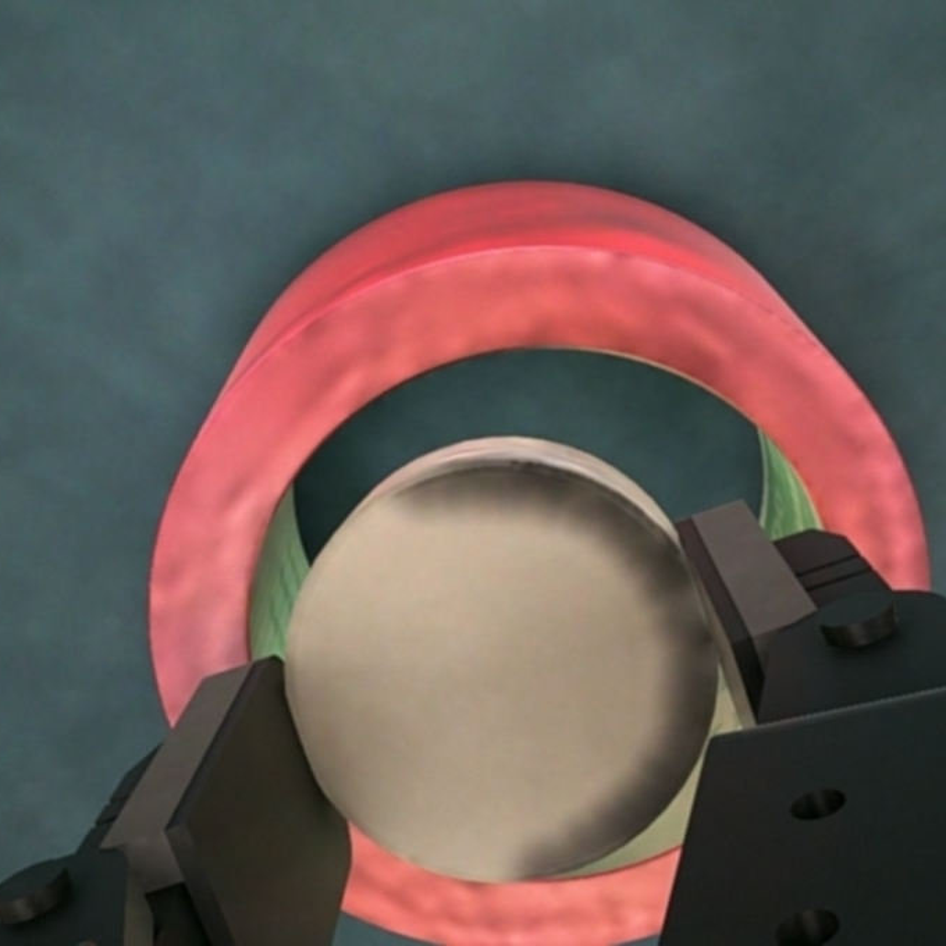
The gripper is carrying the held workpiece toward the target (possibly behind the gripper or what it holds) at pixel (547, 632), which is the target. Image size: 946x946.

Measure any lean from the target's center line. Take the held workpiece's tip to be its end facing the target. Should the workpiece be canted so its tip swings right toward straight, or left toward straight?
Left

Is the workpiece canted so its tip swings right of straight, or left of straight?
Right

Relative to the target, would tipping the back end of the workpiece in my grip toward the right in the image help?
Yes

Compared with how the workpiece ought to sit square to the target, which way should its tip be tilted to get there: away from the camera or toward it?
Toward it

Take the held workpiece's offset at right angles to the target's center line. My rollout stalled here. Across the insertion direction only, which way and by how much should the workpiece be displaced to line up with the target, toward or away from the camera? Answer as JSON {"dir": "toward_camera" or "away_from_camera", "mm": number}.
{"dir": "away_from_camera", "mm": 15.5}

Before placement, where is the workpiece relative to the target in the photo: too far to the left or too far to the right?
It's too far to the left.

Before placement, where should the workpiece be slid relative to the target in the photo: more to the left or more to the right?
It should be slid more to the right.
